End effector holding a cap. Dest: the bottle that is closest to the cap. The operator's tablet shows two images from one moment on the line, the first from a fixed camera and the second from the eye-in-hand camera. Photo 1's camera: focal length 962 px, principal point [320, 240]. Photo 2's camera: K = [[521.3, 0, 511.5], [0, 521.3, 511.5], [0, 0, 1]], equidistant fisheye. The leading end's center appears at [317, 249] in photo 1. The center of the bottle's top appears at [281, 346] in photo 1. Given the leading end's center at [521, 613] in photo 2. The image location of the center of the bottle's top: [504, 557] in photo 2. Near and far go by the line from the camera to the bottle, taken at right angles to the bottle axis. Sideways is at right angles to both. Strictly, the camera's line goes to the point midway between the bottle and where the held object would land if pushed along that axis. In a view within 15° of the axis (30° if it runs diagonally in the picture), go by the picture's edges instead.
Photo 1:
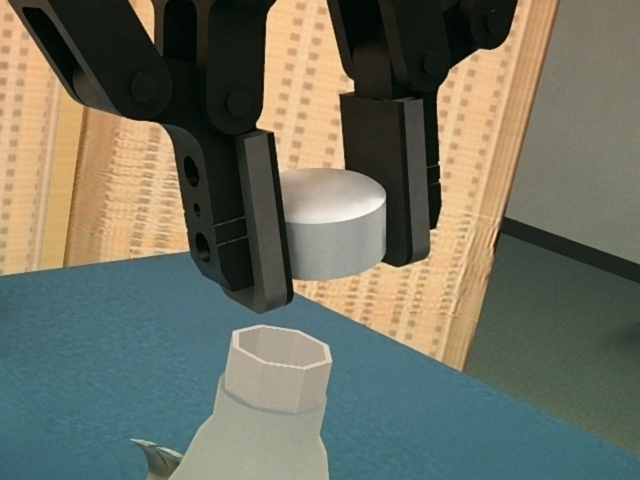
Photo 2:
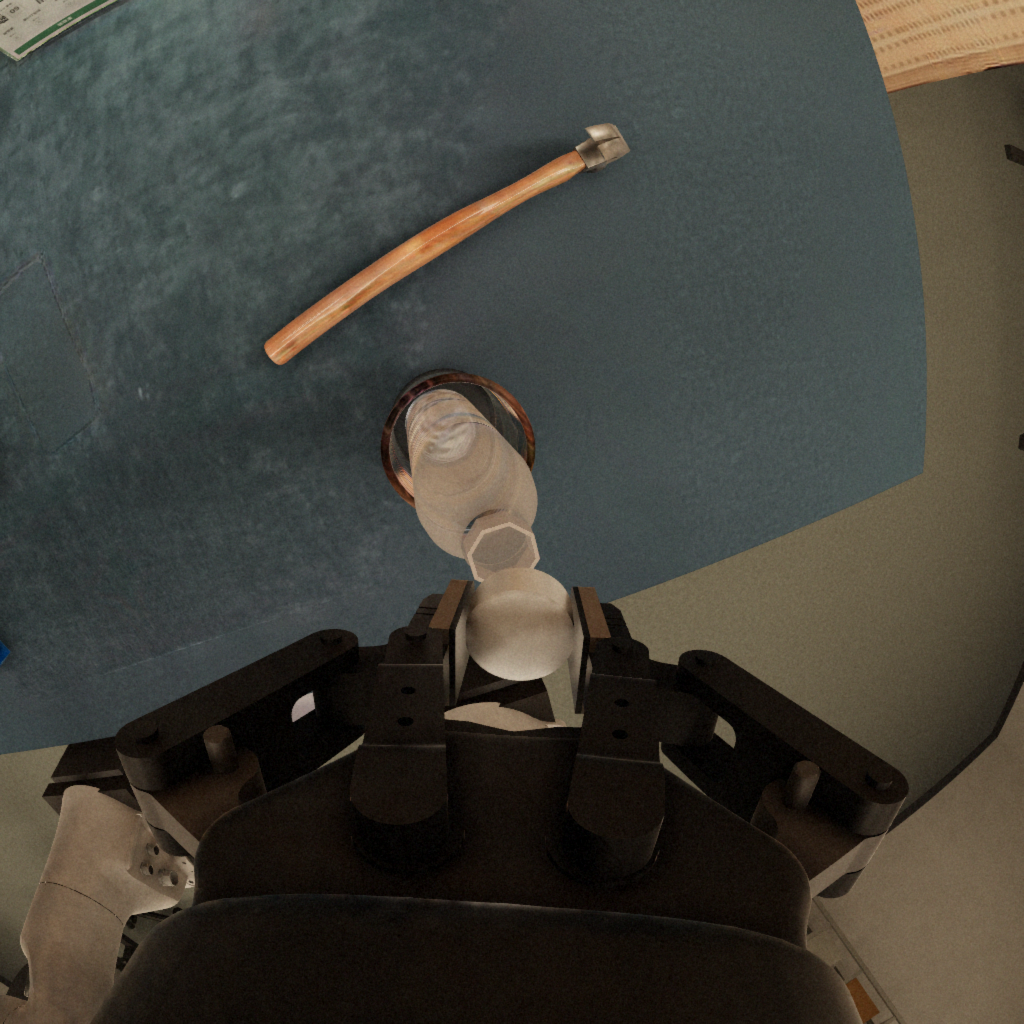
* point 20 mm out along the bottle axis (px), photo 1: [297, 266]
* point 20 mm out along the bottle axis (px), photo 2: [517, 584]
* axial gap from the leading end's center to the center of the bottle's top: 26 mm
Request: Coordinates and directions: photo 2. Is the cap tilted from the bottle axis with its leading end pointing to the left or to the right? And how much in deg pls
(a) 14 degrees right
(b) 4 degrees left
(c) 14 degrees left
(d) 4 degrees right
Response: a
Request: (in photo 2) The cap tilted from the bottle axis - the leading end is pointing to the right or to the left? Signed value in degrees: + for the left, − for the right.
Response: -14
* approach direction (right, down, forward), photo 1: [-0.19, 0.94, 0.27]
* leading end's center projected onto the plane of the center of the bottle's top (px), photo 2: [503, 573]
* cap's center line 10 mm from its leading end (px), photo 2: [519, 631]
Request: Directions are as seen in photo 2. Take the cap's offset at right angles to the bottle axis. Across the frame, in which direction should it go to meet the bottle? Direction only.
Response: right
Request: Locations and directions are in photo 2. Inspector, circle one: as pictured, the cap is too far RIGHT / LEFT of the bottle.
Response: Left
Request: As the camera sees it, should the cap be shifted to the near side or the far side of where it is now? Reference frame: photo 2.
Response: the near side
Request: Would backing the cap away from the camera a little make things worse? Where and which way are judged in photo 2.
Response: Yes
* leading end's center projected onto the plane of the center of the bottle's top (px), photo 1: [295, 357]
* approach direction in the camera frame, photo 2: [-0.22, -0.34, 0.91]
